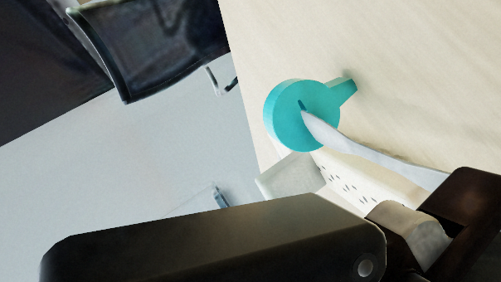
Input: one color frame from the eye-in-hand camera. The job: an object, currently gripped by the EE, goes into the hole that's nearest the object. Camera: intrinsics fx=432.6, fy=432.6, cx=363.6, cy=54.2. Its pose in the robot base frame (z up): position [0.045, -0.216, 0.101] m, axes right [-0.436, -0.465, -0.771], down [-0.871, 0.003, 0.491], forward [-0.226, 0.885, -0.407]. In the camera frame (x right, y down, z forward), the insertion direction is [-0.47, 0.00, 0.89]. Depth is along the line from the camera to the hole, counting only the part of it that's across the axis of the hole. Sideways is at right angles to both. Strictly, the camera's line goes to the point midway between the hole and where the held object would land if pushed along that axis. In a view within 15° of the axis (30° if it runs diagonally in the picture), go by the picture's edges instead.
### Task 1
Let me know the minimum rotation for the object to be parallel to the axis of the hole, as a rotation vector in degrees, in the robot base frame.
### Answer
[-2, 0, 3]
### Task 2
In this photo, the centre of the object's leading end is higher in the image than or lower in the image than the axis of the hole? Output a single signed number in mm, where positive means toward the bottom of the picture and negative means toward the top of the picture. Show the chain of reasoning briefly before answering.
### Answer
Leading end at (306, 123), hole at (307, 116)
Gap along the axis ≈ 3.0 mm
Pushed straight in, it lands at (304, 122)
Its miss has a component of 7.7 px toward the bottom of the picture
Scale that way ≈ 1.66 px/mm
Offset = 7.7 / 1.66 = 4.6 mm
Final answer: 4.6
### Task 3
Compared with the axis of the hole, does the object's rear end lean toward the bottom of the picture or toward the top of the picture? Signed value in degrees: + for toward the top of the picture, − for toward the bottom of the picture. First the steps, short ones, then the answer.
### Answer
Leading end at (306, 123)
50 mm back along its center line: (345, 140)
If it were straight, that would be at (340, 137)
The difference has a component of 1.3 px toward the bottom of the picture
At about 2.02 px/mm, that's 1.3 / 2.02 = 0.6 mm
Its rear end leans asin(0.6 / 50) = 1° that way, so its leading end points toward the top of the picture
Final answer: -1
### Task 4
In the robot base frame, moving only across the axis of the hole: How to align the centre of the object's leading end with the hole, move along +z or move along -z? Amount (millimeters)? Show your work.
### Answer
Move toward the bottom of the picture ≈ -4.6 mm, along [-0.61, 0.00, 0.79]
Move to the far side ≈ 0.3 mm, along [-0.79, 0.00, -0.61]
z: -4.6 × 0.79 + 0.3 × -0.61 = -3.8 mm
Final answer: -z, 3.8 mm
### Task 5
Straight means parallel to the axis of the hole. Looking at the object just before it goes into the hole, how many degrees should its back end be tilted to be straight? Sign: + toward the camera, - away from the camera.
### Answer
+4°
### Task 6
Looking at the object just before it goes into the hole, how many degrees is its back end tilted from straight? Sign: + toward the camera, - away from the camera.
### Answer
-4°
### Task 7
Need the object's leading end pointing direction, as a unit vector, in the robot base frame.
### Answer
[0.06, 1.00, 0.03]
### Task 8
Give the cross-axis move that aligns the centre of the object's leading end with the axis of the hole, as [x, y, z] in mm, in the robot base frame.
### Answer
[2.6, 0.0, -3.8]
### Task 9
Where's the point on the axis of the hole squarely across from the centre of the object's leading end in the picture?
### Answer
(309, 116)
